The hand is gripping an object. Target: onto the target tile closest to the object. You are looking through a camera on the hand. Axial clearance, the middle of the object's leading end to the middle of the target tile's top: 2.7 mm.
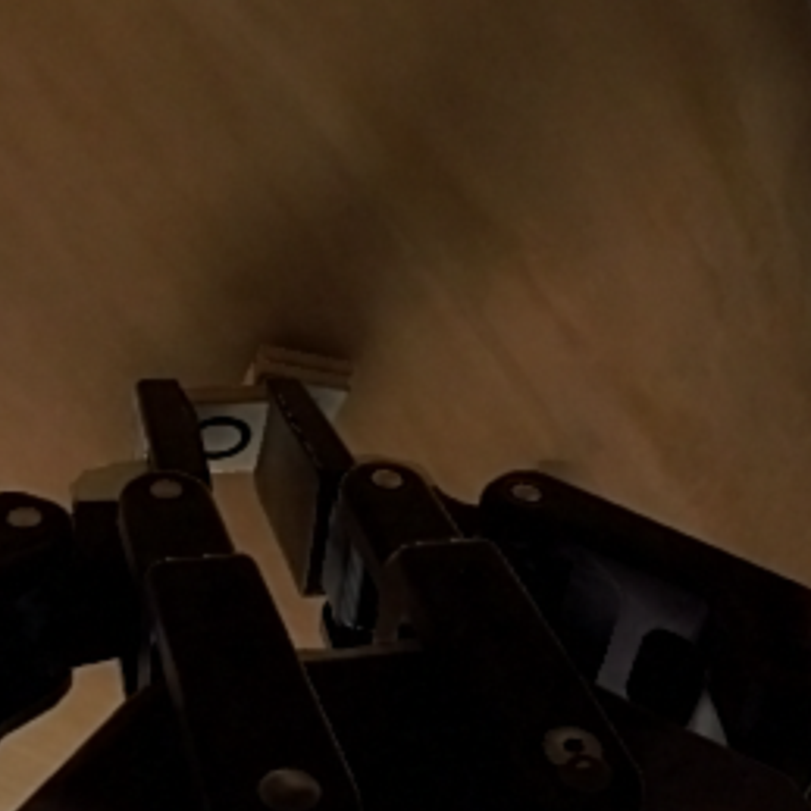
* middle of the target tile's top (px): (288, 420)
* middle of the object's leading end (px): (214, 421)
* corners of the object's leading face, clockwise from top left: (166, 383), (276, 381), (258, 455), (156, 457)
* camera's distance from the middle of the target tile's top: 18.1 cm
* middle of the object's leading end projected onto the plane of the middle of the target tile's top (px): (212, 411)
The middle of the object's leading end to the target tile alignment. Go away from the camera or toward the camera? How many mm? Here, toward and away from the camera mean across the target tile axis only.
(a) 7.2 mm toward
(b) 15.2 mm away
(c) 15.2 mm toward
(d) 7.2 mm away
d
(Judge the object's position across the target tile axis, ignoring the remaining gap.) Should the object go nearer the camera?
No
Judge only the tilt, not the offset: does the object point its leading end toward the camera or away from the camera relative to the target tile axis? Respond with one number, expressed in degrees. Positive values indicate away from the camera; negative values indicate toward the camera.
-5
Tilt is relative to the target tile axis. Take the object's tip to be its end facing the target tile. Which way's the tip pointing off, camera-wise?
Toward the camera.
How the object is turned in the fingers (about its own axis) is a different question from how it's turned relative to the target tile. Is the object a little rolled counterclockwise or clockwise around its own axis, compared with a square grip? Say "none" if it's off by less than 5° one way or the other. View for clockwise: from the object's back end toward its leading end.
none
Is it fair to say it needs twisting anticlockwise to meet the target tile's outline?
No
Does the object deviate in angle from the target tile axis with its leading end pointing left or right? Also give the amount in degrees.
2° right
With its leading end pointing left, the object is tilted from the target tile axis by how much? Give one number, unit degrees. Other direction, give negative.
-2
